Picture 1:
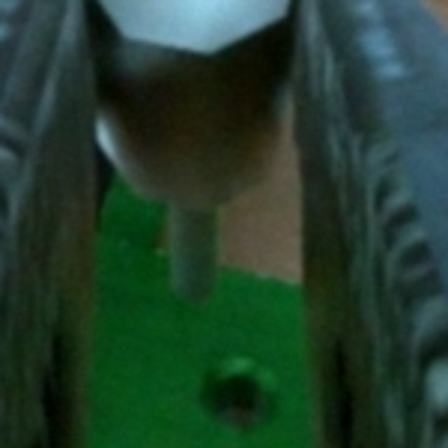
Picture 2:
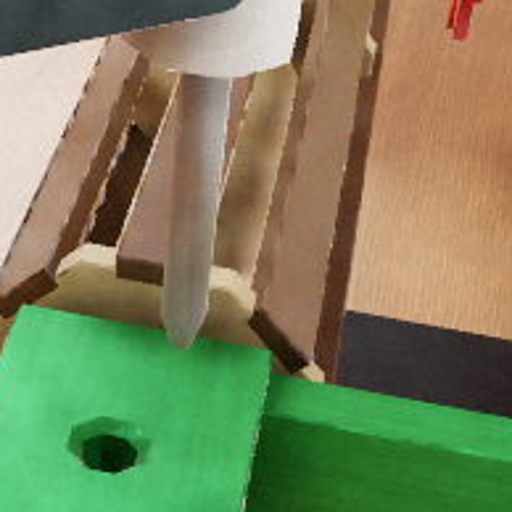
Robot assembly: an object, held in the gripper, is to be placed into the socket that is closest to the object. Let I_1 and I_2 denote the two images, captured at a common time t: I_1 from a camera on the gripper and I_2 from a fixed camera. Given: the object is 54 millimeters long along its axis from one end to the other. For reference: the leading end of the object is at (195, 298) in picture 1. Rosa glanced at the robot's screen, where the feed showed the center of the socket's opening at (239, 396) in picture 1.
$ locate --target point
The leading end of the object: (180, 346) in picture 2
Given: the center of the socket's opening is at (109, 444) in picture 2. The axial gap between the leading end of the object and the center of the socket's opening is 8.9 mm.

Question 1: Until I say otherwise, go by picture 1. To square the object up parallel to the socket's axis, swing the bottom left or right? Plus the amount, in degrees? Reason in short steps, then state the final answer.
Bottom at (195, 298)
30 mm back along its center line: (194, 142)
If it were straight, that would be at (199, 133)
The difference has a component of 4.3 px left
At about 12.47 px/mm, that's 4.3 / 12.47 = 0.3 mm
Its rear end leans asin(0.3 / 30) = 1° that way, so its bottom points right
So: left, 1°
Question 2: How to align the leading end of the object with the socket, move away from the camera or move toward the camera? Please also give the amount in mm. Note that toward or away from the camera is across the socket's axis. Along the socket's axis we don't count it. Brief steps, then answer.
Picture 1: bottom at (195, 298), socket at (239, 396)
Picture 2: bottom at (180, 346), socket at (109, 444)
Let g be the gap along the axis, d the offset away from picture 1's camera, and s the offset to the right in picture 1
s ≈ -4.9 mm
In picture 1 it looks 9.0 mm out along the axis: 0.38 g + 0.92 d + 0.04 s = 9.0
In picture 2 it looks 10.1 mm out along the axis: 0.75 g + 0.04 d - 0.66 s = 10.1
Solving: g = 8.8 mm, d = 6.4 mm
So: toward, 6.4 mm
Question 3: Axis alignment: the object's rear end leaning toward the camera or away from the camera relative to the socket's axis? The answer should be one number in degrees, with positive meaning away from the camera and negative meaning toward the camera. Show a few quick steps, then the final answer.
Bottom at (195, 298)
30 mm back along its center line: (194, 142)
If it were straight, that would be at (199, 133)
The difference has a component of 9.4 px toward the camera
At about 10.55 px/mm, that's 9.4 / 10.55 = 0.9 mm
Its rear end leans asin(0.9 / 30) = 2° that way, so its bottom points away from the camera
So: -2
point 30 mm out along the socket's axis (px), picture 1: (252, 257)
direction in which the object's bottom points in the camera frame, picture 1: [0.06, 0.47, 0.88]
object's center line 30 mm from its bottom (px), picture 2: (207, 60)
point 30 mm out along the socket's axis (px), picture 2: (135, 180)
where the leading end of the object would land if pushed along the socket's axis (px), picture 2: (171, 416)
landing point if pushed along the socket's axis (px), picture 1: (194, 336)
